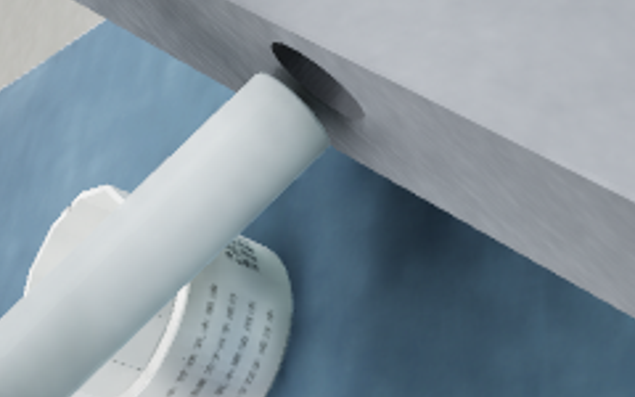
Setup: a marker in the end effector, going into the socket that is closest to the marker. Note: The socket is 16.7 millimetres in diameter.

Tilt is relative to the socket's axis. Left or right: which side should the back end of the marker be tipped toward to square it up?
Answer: Right

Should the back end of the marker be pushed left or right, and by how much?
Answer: Right, 7°

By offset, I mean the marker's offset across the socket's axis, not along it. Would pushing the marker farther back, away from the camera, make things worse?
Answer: Yes

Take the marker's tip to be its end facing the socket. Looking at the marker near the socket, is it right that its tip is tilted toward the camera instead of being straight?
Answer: No
